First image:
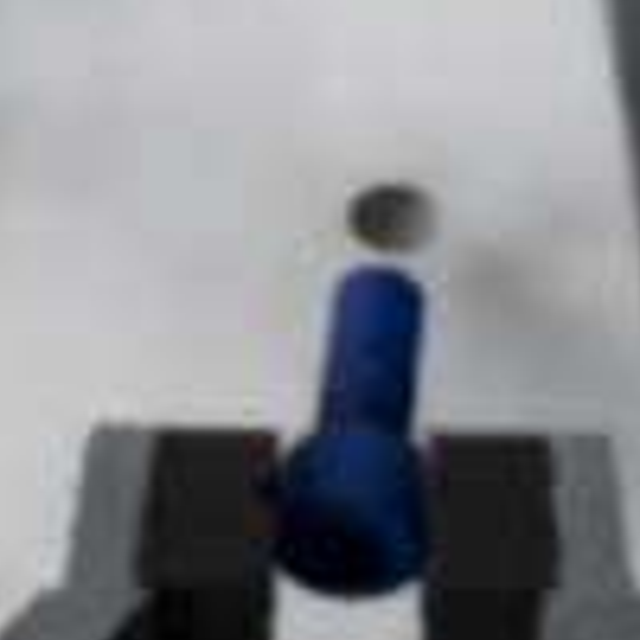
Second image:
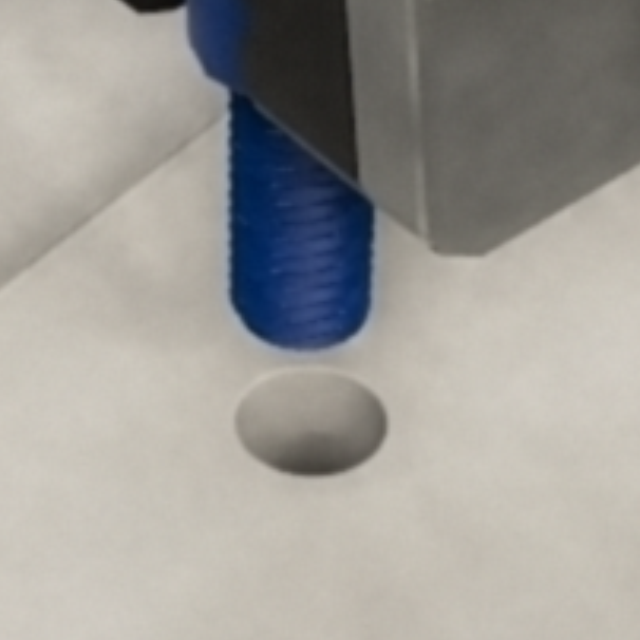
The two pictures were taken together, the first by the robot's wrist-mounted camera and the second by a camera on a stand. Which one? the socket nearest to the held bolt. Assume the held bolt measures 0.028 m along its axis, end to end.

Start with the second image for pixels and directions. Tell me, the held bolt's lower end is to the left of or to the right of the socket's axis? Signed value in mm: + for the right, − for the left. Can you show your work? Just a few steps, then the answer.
Leading end at (299, 301), socket at (310, 419)
Gap along the axis ≈ 11.3 mm
Pushed straight in, it lands at (295, 438)
Its miss has a component of 14.5 px to the left
Scale that way ≈ 16.64 px/mm
Offset = 14.5 / 16.64 = 0.9 mm
=> -0.9
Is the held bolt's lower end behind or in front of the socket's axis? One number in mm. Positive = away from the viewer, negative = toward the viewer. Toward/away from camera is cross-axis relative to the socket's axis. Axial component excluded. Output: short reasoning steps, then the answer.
The second image: leading end at (299, 301), socket at (310, 419)
The first image: leading end at (380, 295), socket at (396, 221)
Let g be the gap along the axis, d the offset away from the second image's camera, and s the offset to the right in the second image
s ≈ -0.9 mm
In the second image it looks 6.8 mm out along the axis: 0.7 g + 0.72 d = 6.8
In the first image it looks -0.8 mm across the axis (right is positive): 0.8 d - 0.6 s = -0.8
Solving: g = 11.4 mm, d = -1.7 mm
=> -1.7
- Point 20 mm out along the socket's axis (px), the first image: (380, 381)
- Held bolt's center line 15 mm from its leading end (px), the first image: (364, 422)
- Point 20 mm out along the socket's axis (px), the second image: (319, 170)
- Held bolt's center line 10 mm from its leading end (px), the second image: (302, 174)
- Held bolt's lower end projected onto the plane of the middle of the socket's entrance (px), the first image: (389, 207)
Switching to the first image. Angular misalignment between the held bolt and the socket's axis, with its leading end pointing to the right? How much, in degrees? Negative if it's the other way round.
1
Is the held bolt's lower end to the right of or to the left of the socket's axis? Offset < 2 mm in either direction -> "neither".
neither
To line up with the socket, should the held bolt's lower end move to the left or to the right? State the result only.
Right
